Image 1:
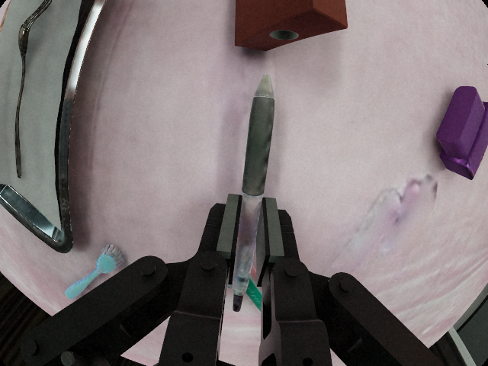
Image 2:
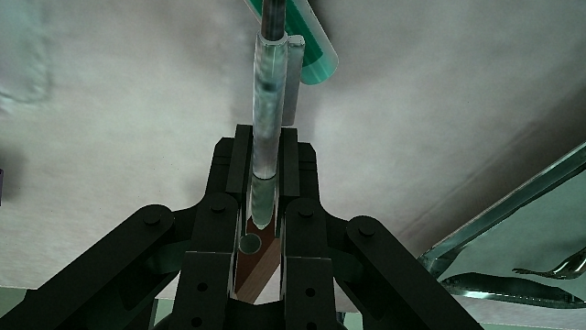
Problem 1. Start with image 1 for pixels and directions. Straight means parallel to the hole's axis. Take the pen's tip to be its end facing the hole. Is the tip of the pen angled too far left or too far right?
Too far right

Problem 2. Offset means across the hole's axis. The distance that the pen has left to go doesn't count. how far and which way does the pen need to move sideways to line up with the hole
7.3 mm right
